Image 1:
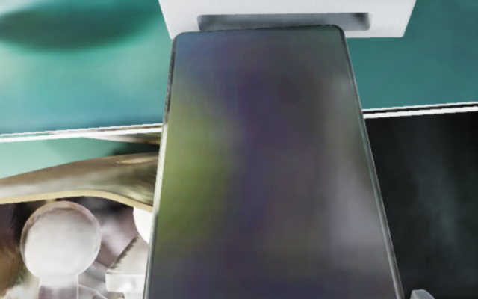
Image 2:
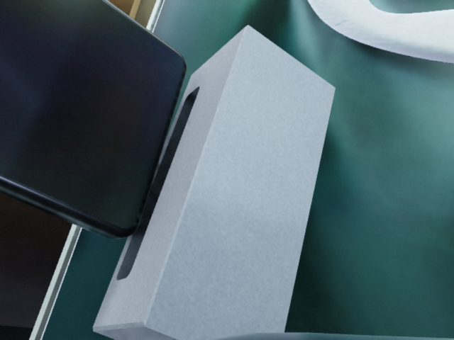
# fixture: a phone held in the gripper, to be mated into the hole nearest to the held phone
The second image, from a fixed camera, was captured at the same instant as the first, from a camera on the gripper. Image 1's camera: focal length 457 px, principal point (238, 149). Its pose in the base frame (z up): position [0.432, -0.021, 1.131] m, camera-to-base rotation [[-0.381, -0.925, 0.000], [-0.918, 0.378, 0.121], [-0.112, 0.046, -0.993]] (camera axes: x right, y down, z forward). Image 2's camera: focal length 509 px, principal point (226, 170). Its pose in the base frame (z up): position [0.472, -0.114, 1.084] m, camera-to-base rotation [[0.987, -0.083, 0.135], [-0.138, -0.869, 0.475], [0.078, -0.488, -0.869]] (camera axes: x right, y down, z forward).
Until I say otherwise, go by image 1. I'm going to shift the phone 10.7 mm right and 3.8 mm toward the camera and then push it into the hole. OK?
Not yet. Tilt the phone's back end 4 degrees left and 10 degrees away from the camera, pivoting on its leading end. Then make that move, and slide it straight in.
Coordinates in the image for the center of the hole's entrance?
(283, 22)
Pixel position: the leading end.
(257, 34)
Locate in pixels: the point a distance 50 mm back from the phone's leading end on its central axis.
(262, 127)
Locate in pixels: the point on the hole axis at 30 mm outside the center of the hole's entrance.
(282, 82)
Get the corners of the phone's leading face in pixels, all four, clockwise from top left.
(177, 30), (338, 21), (335, 39), (180, 47)
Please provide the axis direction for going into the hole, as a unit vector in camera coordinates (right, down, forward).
[0.05, -0.89, 0.45]
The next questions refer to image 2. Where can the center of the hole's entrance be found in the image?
(161, 175)
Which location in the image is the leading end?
(158, 146)
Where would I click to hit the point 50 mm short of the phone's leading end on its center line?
(19, 65)
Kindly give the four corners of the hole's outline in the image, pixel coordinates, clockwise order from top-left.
(186, 96), (201, 84), (128, 277), (114, 281)
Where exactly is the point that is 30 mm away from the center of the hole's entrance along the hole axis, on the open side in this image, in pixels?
(77, 129)
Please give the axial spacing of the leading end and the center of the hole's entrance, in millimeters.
3.4 mm
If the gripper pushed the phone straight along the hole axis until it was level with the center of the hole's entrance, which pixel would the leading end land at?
(167, 151)
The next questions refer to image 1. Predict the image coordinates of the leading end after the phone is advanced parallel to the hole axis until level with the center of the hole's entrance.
(257, 28)
